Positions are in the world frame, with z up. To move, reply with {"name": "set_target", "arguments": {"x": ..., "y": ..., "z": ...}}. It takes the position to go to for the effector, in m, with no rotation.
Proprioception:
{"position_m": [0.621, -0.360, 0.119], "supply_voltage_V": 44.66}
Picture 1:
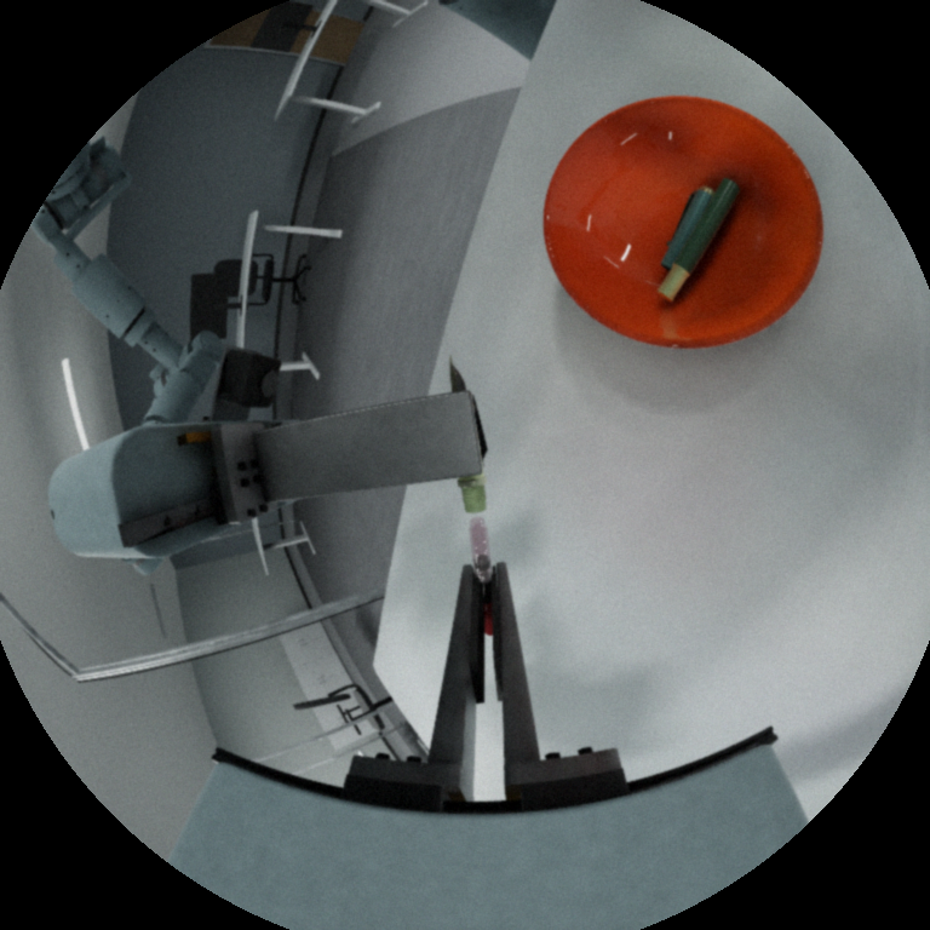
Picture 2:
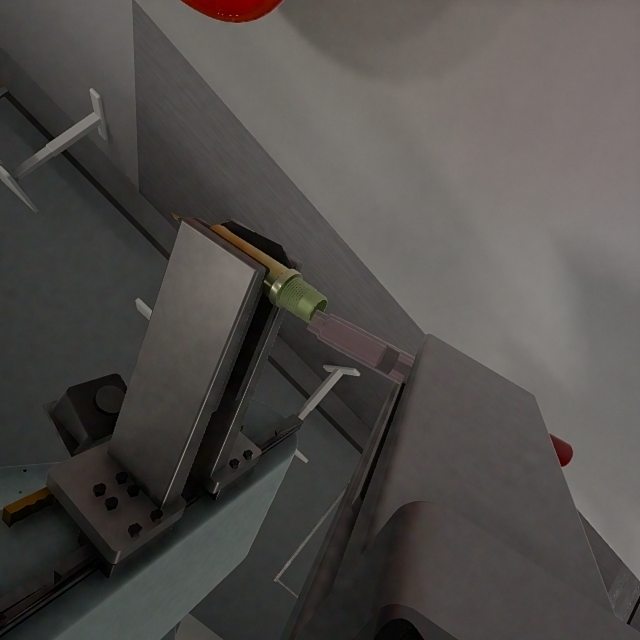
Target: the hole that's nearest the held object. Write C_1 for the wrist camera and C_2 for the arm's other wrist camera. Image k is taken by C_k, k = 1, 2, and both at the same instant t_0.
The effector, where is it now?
[0.621, -0.360, 0.119]
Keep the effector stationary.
{"name": "set_target", "arguments": {"x": 0.621, "y": -0.360, "z": 0.119}}
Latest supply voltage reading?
44.66 V
